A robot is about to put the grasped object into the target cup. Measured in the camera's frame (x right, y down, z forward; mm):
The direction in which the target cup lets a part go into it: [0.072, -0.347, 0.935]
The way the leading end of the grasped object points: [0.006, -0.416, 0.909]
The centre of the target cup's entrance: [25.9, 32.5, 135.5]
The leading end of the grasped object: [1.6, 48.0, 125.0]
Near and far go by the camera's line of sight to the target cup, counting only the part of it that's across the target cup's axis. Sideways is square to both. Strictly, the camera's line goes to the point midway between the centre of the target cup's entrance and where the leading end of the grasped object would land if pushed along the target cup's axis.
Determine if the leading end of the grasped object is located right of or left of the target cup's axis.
Left
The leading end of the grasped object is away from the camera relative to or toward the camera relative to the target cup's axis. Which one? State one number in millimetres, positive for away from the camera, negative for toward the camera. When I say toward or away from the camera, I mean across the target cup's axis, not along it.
9
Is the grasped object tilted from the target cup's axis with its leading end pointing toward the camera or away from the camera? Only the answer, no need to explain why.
Toward
